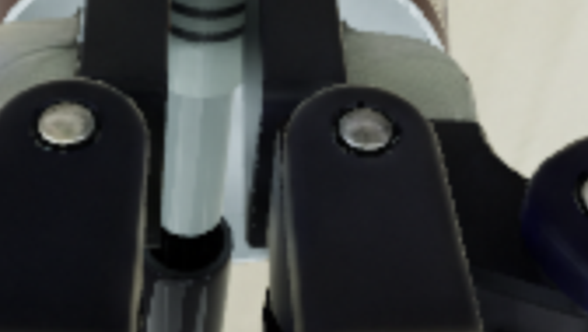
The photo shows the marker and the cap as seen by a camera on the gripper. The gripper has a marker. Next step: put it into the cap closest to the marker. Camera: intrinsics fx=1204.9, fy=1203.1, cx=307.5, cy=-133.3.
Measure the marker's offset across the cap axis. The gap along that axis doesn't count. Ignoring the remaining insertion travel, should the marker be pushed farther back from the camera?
No.
